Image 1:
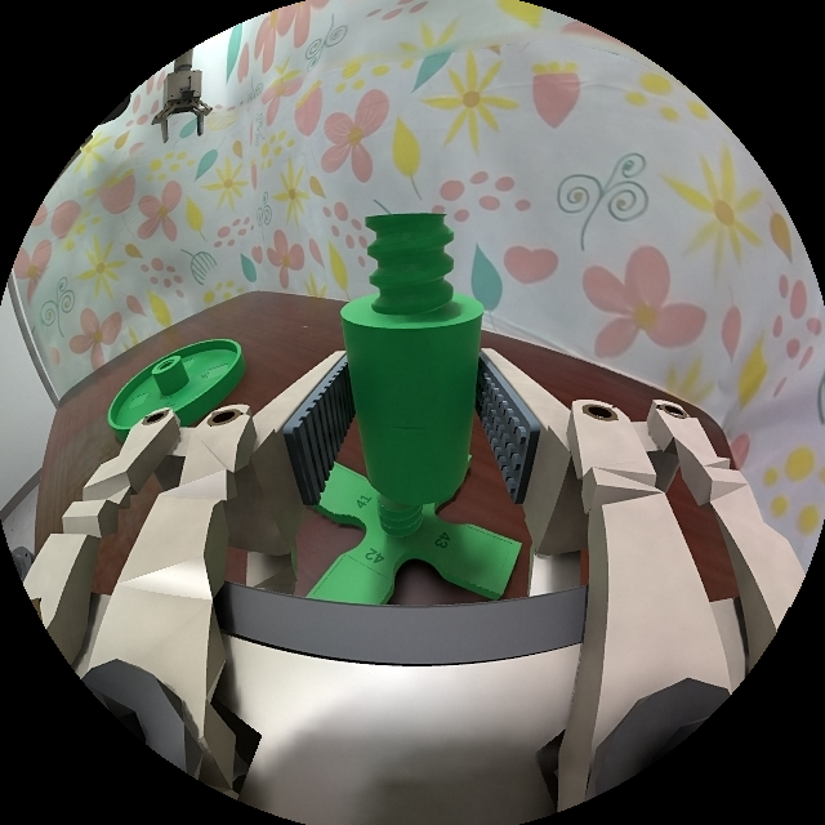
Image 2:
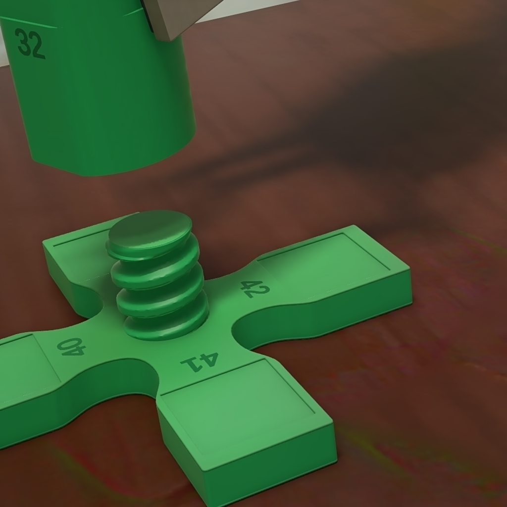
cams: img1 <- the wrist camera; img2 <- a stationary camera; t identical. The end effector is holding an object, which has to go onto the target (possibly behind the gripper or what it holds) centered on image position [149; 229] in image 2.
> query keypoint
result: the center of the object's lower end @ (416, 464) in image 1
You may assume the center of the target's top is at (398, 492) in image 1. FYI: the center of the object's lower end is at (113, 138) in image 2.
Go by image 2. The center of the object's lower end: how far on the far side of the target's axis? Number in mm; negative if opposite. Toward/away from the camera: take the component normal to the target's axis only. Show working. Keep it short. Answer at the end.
Image 2: bottom at (113, 138), target at (149, 229)
Image 1: bottom at (416, 464), target at (398, 492)
Let g be the gap along the axis, d the offset away from image 2's camera, and s the offset to the right in image 2
s ≈ -4.7 mm
In image 2 it looks 24.1 mm out along the axis: 0.9 g + 0.44 d = 24.1
In image 1 it looks 11.1 mm out along the axis: 0.59 g - 0.62 d - 0.52 s = 11.1
Solving: g = 22.9 mm, d = 7.9 mm
So: 7.9

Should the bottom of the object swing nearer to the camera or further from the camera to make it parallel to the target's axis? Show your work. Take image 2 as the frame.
Bottom at (113, 138)
30 mm back along its center line: (91, 24)
If it were straight, that would be at (91, 23)
The difference has a component of 1.1 px nearer to the camera
At about 1.19 px/mm, that's 1.1 / 1.19 = 0.9 mm
Its rear end leans asin(0.9 / 30) = 2° that way, so its bottom points further from the camera
So: nearer
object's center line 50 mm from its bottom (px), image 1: (413, 355)
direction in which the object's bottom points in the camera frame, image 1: [0.03, 0.80, 0.60]
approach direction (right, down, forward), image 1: [0.01, 0.79, 0.62]
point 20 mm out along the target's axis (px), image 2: (136, 157)
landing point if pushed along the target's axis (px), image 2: (129, 218)
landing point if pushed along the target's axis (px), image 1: (416, 496)

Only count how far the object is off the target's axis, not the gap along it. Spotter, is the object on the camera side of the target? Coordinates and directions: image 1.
Yes

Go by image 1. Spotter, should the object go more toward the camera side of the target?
No
